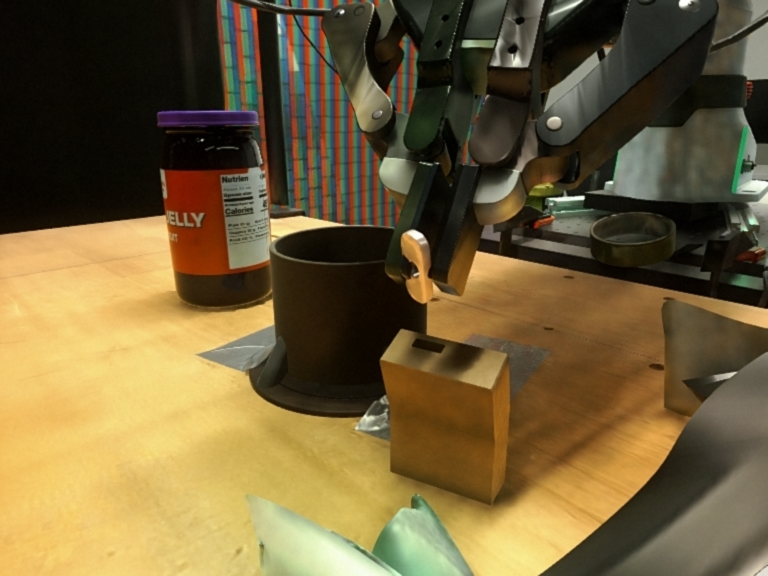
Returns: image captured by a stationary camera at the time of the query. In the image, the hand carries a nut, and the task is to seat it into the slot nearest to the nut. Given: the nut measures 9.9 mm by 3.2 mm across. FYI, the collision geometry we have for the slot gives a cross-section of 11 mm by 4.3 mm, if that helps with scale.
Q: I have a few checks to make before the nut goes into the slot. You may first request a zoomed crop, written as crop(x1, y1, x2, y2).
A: crop(310, 160, 530, 380)
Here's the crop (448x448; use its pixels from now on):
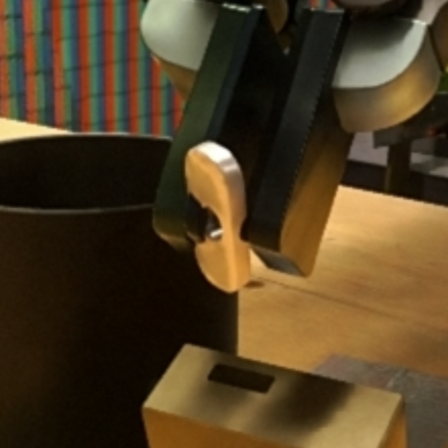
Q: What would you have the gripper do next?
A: Roll the nut 24.7 deg anticlockwise, as seen from its tail end. Then slide it straight in.
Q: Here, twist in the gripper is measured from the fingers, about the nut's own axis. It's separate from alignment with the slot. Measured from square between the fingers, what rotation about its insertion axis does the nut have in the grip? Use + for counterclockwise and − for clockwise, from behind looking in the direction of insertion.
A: -25.0°
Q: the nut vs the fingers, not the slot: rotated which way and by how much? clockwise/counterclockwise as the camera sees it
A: clockwise, 25.0°
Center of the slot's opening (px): [240, 378]
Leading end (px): [225, 283]
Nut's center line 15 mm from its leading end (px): [216, 202]
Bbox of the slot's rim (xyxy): [205, 362, 276, 394]
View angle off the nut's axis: 52.1 deg
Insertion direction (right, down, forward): [0.15, 0.79, 0.59]
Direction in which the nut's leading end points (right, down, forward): [0.12, 0.80, 0.59]
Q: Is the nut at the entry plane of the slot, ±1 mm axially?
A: No
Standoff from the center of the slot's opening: 20.2 mm
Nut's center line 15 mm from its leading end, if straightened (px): [214, 203]
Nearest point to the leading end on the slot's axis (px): [227, 282]
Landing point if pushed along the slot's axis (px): [238, 379]
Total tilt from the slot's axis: 1.6 deg
